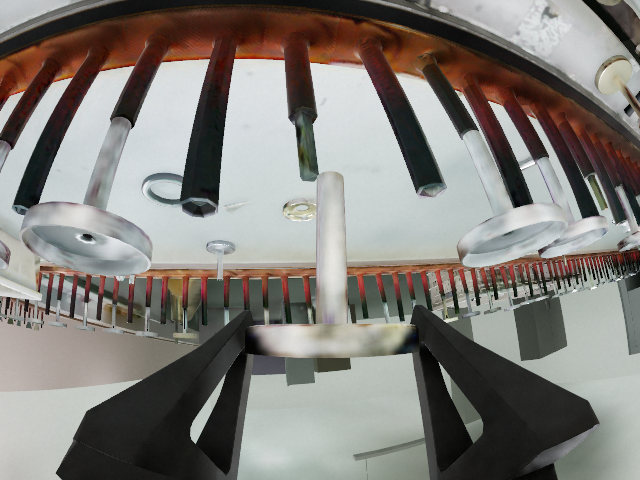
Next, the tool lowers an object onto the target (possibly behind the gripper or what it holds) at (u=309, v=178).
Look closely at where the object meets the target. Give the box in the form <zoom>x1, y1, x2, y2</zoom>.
<zoom>280, 140, 380, 240</zoom>
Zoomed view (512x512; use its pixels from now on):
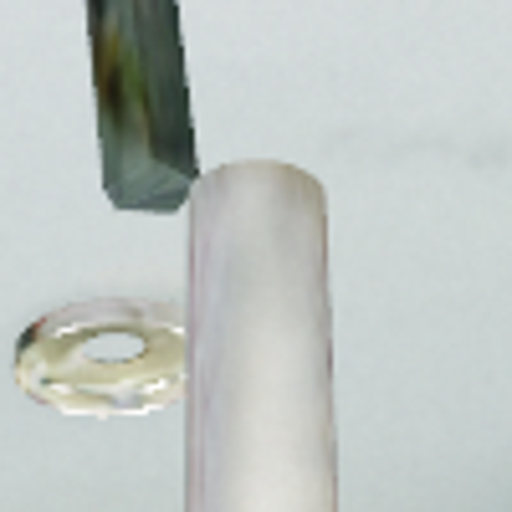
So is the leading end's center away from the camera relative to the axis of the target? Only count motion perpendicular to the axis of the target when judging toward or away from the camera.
No
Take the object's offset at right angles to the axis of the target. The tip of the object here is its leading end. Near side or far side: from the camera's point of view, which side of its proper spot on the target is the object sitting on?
Near side
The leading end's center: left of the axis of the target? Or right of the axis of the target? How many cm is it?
Right, 0.93 cm
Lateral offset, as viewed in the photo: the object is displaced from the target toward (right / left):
Right
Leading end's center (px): [256, 198]
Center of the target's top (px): [152, 195]
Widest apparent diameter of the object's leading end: 138 px
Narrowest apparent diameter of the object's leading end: 74 px
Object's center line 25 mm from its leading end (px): [260, 456]
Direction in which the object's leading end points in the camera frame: [0.00, -0.93, 0.35]
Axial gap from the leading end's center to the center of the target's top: 0.25 cm
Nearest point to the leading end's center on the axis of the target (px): [153, 218]
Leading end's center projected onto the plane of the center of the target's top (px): [253, 175]
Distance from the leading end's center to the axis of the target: 0.95 cm
